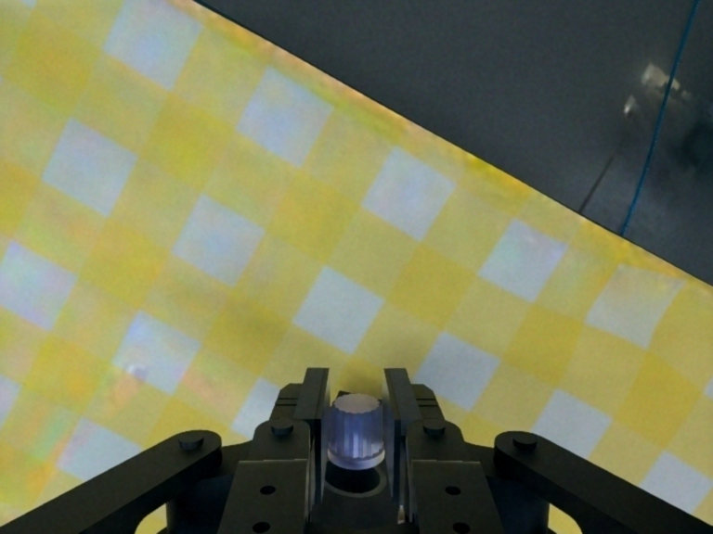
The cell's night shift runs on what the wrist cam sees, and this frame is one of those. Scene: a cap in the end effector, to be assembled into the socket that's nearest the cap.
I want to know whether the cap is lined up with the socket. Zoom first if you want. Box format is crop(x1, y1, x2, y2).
crop(290, 380, 420, 510)
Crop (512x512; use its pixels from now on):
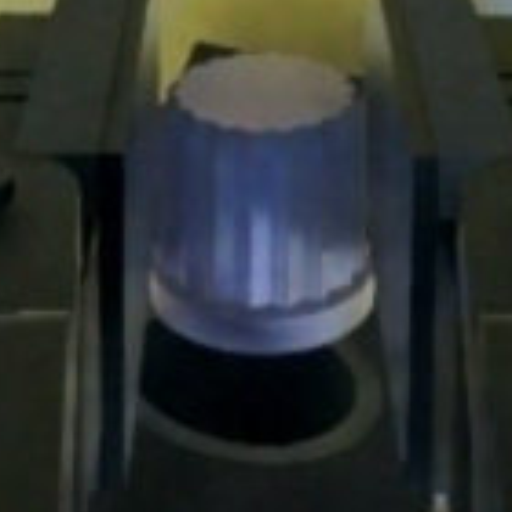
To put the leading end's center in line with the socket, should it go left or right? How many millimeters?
left, 0.4 mm
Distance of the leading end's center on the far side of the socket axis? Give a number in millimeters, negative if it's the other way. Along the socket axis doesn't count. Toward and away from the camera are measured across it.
0.5
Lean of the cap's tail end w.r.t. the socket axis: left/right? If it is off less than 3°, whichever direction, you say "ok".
left
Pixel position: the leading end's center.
(262, 290)
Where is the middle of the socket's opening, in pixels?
(241, 372)
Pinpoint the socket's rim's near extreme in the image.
(228, 441)
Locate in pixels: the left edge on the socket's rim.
(126, 348)
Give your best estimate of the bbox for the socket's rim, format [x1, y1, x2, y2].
[125, 306, 356, 445]
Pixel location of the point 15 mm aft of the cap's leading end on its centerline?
(263, 106)
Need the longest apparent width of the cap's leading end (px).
223 px
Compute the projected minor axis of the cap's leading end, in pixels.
119 px
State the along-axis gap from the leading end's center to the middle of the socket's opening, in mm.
6.7 mm
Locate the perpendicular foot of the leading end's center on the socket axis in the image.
(255, 292)
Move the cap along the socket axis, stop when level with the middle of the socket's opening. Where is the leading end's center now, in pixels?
(247, 369)
